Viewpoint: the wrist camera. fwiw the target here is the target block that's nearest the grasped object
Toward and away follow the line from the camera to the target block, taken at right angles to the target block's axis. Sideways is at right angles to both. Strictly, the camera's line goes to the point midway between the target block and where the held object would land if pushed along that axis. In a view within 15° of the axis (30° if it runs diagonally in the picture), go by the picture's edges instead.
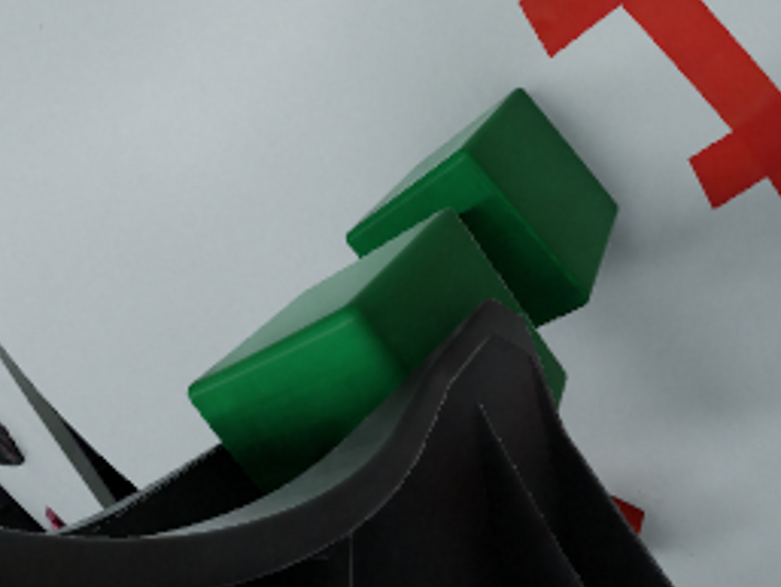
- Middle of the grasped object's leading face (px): (430, 334)
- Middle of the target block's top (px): (456, 273)
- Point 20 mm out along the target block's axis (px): (423, 321)
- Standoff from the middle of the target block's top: 17.5 mm
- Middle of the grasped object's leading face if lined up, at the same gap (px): (428, 314)
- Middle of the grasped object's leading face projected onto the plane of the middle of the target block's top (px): (458, 293)
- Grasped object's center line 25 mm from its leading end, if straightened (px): (381, 405)

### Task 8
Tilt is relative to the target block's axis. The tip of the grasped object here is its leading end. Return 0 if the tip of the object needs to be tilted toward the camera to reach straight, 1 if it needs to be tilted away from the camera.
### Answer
0

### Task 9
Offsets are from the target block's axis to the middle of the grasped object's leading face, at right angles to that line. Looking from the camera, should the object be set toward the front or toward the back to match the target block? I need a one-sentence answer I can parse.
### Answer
It should be set toward the front.

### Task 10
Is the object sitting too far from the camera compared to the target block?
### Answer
Yes
